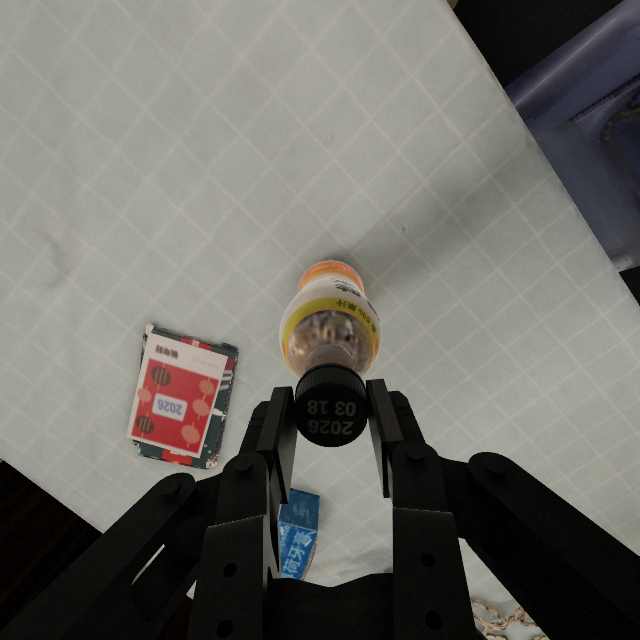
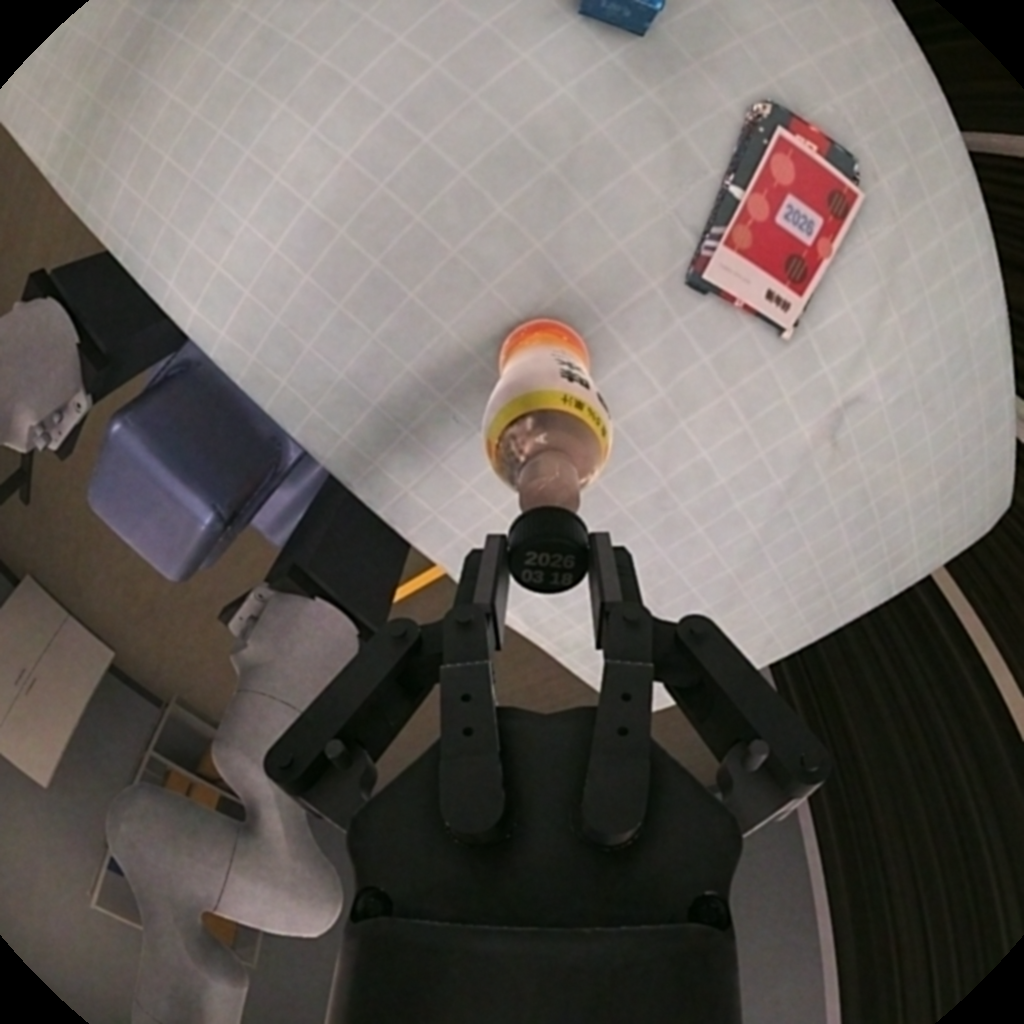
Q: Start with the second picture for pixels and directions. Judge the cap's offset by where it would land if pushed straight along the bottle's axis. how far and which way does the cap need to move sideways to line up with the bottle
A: 0.7 mm right
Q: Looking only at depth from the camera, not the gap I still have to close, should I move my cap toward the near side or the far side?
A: Toward the near side.
